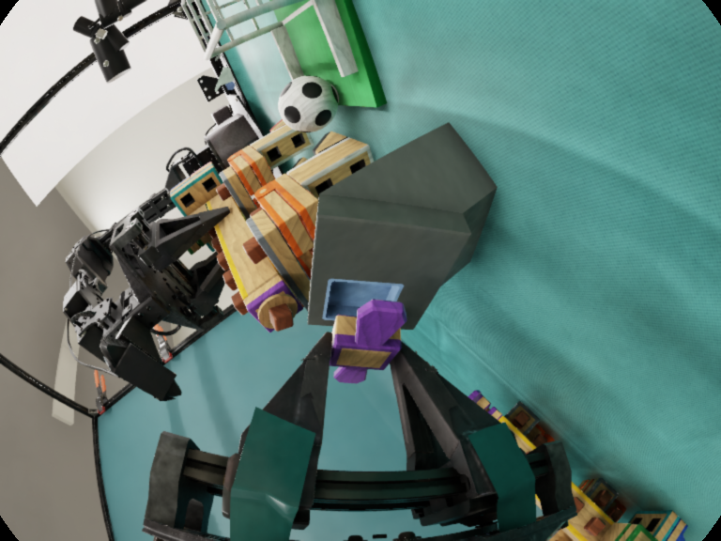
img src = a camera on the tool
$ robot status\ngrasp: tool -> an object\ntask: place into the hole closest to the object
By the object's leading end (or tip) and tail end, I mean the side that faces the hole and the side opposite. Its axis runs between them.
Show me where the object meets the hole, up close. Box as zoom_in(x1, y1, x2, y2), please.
zoom_in(270, 250, 410, 390)
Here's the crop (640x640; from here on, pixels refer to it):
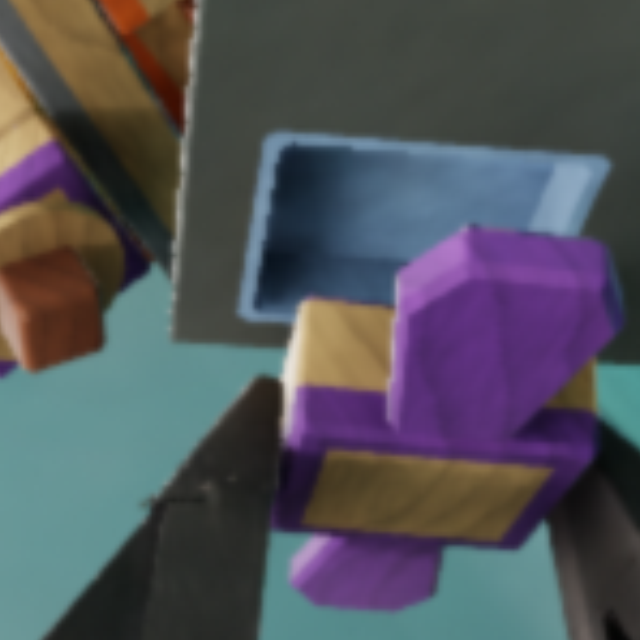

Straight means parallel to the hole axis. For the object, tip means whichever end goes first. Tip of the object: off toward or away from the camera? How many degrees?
Toward, 3°

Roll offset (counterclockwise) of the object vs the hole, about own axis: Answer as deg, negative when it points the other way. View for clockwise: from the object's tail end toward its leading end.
-1

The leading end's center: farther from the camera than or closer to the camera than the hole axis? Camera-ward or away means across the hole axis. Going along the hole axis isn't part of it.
farther

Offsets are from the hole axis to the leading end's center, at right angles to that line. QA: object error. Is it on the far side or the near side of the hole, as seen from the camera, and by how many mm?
Far side, 6.4 mm

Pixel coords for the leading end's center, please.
[422, 370]

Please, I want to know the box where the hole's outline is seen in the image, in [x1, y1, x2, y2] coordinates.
[252, 142, 594, 328]

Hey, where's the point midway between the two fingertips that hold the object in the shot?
[427, 389]

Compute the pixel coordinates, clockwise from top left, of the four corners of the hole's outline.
[280, 142], [594, 166], [519, 328], [252, 313]

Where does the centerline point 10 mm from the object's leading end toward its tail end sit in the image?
[421, 450]

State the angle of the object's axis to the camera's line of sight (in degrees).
64

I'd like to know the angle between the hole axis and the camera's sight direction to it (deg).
56

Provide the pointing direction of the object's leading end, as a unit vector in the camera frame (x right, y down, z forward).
[0.02, -0.79, 0.61]

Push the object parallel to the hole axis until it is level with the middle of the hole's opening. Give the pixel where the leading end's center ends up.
[416, 275]
